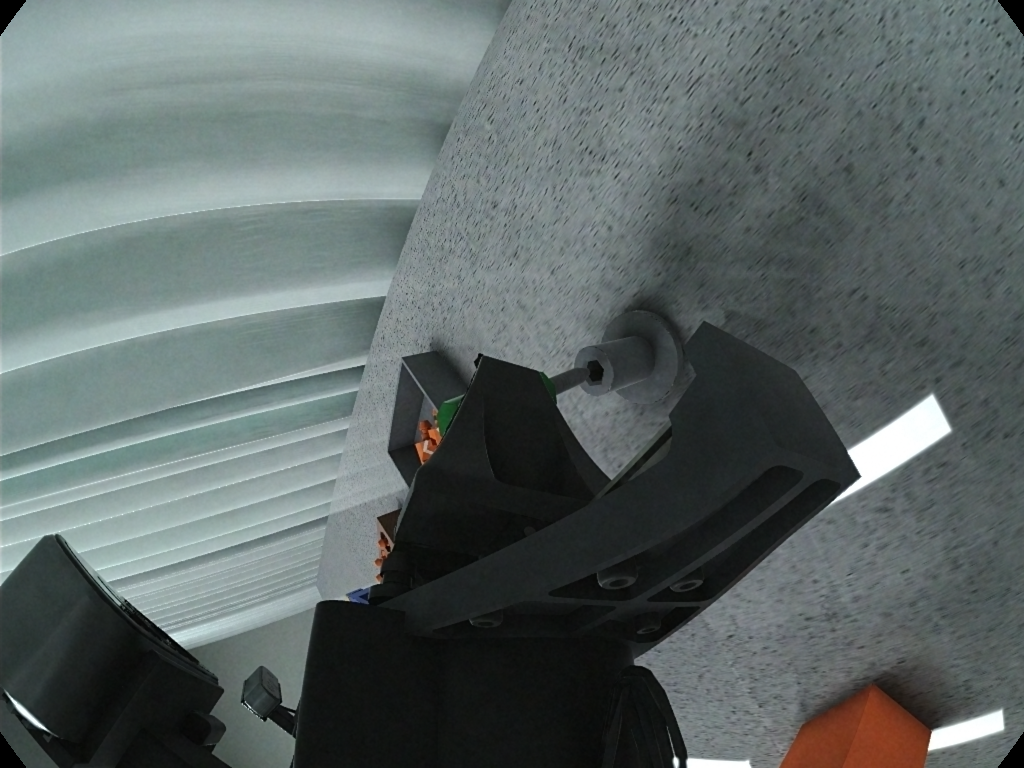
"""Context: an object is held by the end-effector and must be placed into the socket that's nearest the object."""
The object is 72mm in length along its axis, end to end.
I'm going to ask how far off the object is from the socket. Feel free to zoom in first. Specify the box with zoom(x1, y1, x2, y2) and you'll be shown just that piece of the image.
zoom(530, 310, 640, 420)
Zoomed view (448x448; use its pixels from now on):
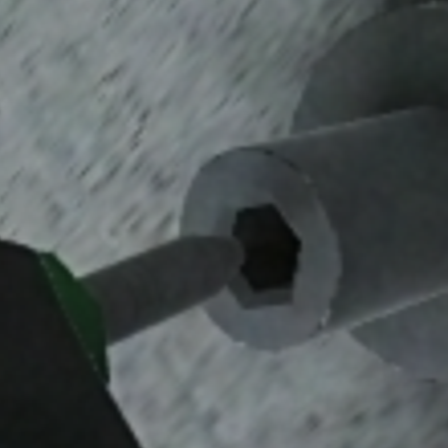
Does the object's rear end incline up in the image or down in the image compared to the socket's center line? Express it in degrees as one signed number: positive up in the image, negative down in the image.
-4
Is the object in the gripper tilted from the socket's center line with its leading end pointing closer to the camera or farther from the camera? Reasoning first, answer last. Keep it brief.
Leading end at (233, 251)
20 mm back along its center line: (117, 302)
If it were straight, that would be at (97, 291)
The difference has a component of 15.2 px closer to the camera
At about 7.35 px/mm, that's 15.2 / 7.35 = 2.1 mm
Its rear end leans asin(2.1 / 20) = 6° that way, so its leading end points farther from the camera
So: Farther
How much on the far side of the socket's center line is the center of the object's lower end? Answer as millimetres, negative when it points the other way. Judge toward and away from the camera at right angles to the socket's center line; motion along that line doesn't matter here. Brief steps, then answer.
Leading end at (233, 251), socket at (255, 250)
Gap along the axis ≈ 5.5 mm
Pushed straight in, it lands at (267, 241)
Its miss has a component of 13.7 px closer to the camera
Scale that way ≈ 7.17 px/mm
Offset = 13.7 / 7.17 = 1.9 mm
So: -1.9
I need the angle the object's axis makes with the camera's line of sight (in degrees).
36
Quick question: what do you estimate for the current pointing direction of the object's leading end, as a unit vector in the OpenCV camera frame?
[0.68, -0.26, 0.69]
